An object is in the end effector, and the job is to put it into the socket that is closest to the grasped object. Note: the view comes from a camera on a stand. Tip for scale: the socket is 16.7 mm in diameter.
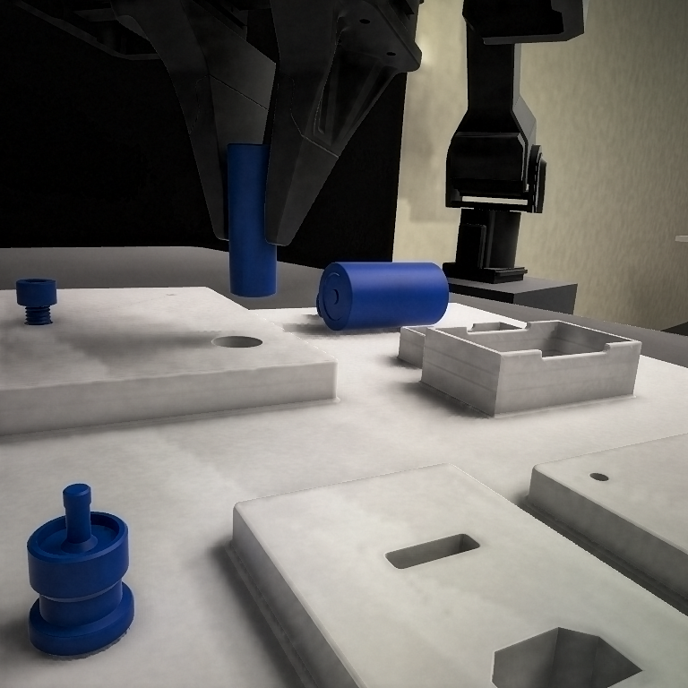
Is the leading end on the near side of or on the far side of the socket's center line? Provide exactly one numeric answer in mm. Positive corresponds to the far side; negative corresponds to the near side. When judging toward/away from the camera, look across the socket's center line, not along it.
8.4

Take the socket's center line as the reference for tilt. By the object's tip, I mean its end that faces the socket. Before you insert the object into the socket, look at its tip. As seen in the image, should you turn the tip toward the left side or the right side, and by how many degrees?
The left side, 2 degrees

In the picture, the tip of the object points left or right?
right

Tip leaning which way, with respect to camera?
Away from the camera.

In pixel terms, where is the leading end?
(253,293)

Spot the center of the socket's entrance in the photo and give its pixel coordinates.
(237,341)

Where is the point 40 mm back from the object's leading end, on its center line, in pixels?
(252,173)

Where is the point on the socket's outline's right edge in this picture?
(262,342)

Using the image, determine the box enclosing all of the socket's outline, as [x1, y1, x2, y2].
[211, 335, 262, 347]

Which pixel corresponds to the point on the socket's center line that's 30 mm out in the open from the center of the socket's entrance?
(238,252)

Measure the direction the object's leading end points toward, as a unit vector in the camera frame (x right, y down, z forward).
[-0.03, 0.96, 0.28]

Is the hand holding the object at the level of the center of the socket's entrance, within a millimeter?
No

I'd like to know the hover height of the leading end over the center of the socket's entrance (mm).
15.4 mm

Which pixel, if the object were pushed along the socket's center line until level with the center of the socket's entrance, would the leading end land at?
(252,336)

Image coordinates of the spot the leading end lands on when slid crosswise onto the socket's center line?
(238,296)
